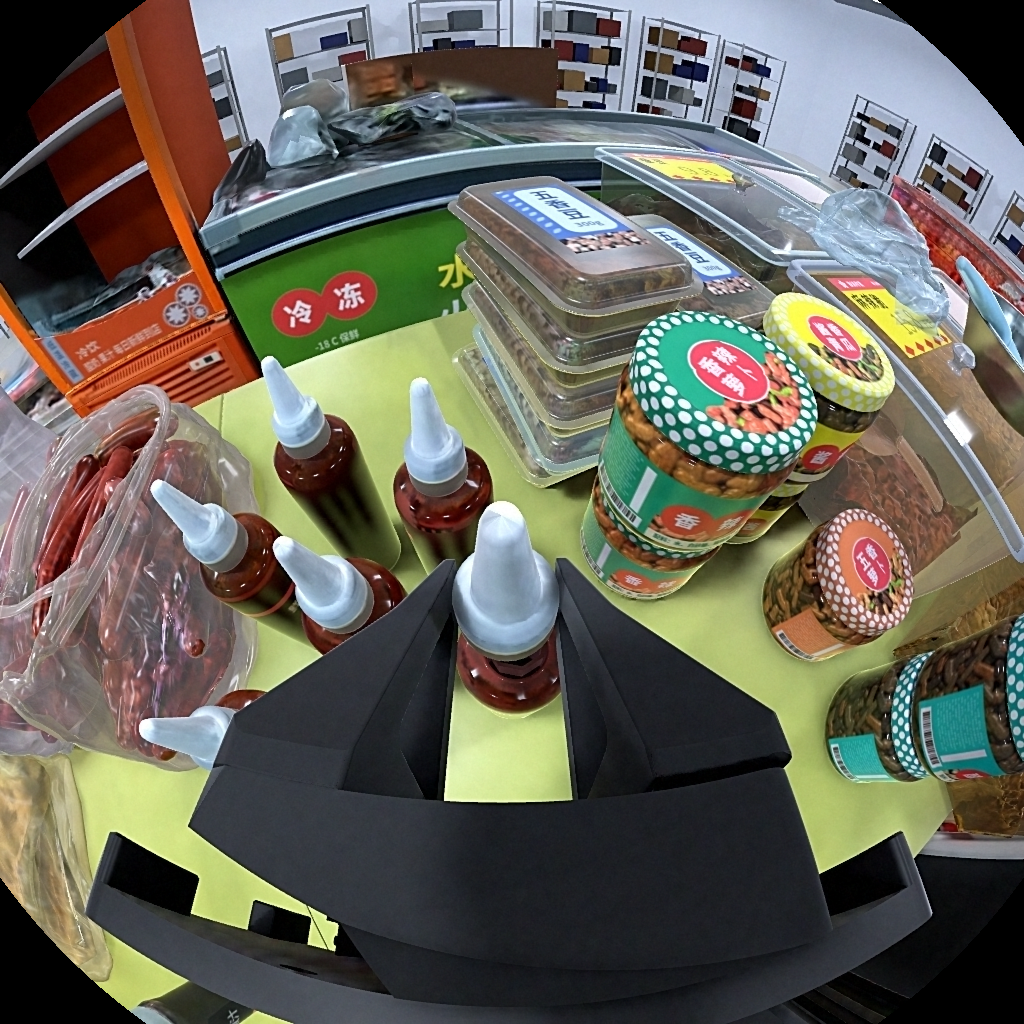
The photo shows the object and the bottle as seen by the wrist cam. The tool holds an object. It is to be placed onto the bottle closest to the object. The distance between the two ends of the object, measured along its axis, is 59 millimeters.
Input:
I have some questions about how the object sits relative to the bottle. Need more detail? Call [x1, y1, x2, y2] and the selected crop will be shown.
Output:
[420, 490, 650, 720]
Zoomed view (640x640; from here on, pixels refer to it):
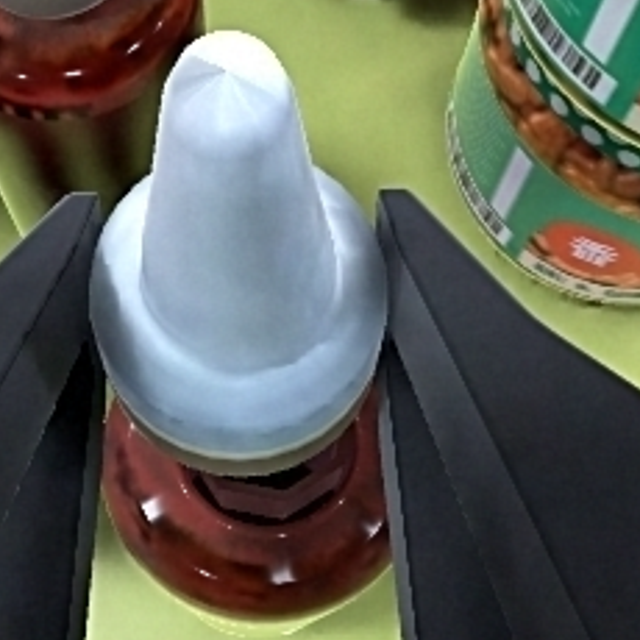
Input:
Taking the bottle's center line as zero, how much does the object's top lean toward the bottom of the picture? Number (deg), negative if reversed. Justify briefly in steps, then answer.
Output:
Leading end at (241, 345)
50 mm back along its center line: (234, 139)
If it were straight, that would be at (234, 143)
The difference has a component of 4.7 px toward the top of the picture
At about 13.96 px/mm, that's 4.7 / 13.96 = 0.3 mm
Its top leans asin(0.3 / 50) = 0° that way
Final answer: 0
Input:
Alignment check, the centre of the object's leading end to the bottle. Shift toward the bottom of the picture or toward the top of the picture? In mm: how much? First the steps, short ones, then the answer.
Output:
Leading end at (241, 345), bottle at (269, 414)
Gap along the axis ≈ 28.3 mm
Pushed straight on, it lands at (243, 404)
Its miss has a component of 10.8 px toward the top of the picture
Scale that way ≈ 7.72 px/mm
Offset = 10.8 / 7.72 = 1.4 mm
Final answer: Down, 1.4 mm
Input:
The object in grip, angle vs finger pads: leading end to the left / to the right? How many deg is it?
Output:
0°
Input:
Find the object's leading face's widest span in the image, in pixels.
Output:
270 px
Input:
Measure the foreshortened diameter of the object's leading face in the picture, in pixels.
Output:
256 px
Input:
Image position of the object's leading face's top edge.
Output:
(241, 220)
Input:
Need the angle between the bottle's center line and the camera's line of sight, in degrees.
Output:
12°
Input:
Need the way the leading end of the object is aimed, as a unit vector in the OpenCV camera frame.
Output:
[0.00, 0.49, 0.87]
